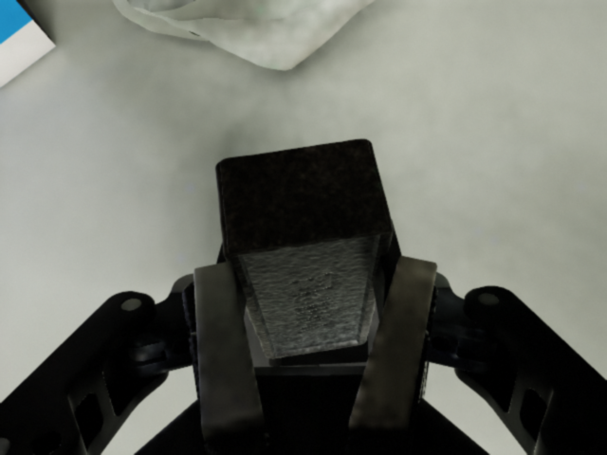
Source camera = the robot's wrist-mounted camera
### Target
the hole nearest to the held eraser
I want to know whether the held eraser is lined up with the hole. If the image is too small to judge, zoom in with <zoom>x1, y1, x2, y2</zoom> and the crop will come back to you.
<zoom>120, 105, 470, 455</zoom>
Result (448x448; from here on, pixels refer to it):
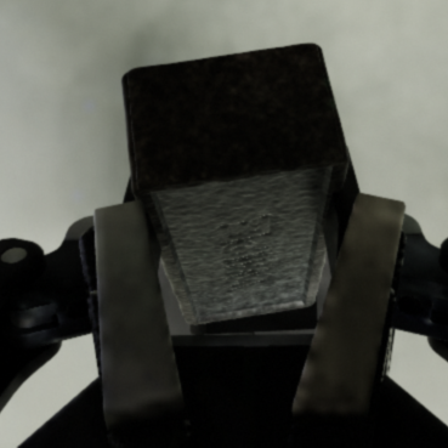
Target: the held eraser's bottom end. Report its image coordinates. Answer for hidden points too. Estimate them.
[244, 276]
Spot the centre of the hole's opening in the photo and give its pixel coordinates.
[252, 289]
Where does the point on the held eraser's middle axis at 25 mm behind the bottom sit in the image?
[243, 255]
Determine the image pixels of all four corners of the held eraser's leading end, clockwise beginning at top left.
[181, 247], [295, 229], [311, 307], [191, 326]
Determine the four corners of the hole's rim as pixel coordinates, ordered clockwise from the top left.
[191, 253], [313, 244], [318, 329], [189, 335]
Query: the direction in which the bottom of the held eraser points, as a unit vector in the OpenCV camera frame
[0.04, 0.45, 0.89]
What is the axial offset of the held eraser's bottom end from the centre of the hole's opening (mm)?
18.5
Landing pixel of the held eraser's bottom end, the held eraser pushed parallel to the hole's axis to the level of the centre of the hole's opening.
[253, 289]
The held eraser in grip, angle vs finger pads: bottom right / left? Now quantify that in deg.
0°
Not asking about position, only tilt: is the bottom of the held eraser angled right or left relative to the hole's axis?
Left
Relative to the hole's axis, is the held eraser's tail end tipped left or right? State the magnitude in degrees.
9° right
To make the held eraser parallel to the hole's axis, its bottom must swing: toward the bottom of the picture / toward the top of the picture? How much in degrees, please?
1° up
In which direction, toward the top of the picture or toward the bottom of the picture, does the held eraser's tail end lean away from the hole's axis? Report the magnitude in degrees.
1° up
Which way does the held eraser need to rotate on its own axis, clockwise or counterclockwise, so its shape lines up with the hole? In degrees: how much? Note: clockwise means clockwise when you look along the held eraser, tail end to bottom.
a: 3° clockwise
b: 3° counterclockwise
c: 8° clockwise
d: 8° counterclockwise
c
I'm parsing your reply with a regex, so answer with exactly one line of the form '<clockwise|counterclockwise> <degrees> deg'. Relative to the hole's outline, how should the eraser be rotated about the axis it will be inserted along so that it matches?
clockwise 8 deg
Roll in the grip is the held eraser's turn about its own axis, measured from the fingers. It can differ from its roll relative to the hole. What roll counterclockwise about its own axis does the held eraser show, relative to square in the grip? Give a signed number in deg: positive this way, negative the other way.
8
